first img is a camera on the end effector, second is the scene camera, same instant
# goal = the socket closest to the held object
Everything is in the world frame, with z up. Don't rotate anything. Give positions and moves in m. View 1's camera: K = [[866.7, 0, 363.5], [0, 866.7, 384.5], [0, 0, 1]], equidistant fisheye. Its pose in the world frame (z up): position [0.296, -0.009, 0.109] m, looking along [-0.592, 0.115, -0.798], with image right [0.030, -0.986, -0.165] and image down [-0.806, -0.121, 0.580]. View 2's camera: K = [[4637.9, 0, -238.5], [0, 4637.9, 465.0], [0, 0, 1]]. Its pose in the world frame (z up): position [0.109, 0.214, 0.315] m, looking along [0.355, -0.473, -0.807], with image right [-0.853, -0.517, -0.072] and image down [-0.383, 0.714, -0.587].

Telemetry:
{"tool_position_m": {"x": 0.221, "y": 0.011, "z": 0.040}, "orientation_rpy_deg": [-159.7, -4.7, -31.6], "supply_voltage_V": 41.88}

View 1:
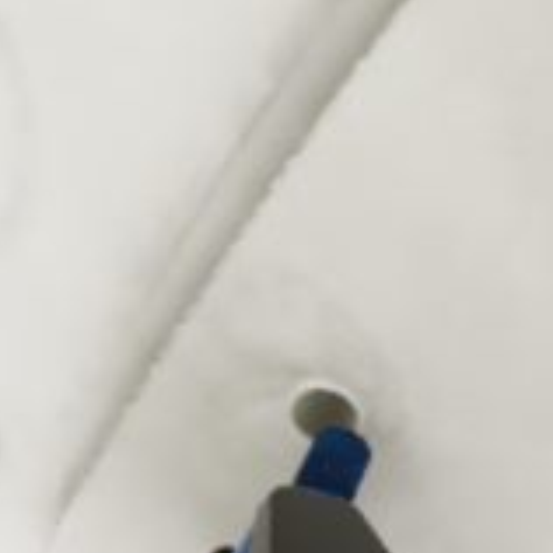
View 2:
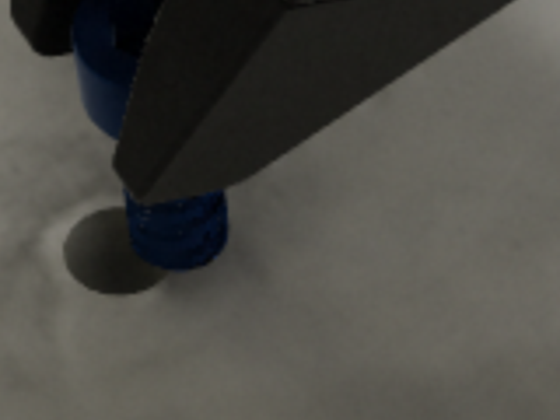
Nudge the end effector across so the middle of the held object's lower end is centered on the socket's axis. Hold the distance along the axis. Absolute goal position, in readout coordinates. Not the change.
{"x": 0.225, "y": 0.014, "z": 0.040}
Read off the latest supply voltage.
41.88 V
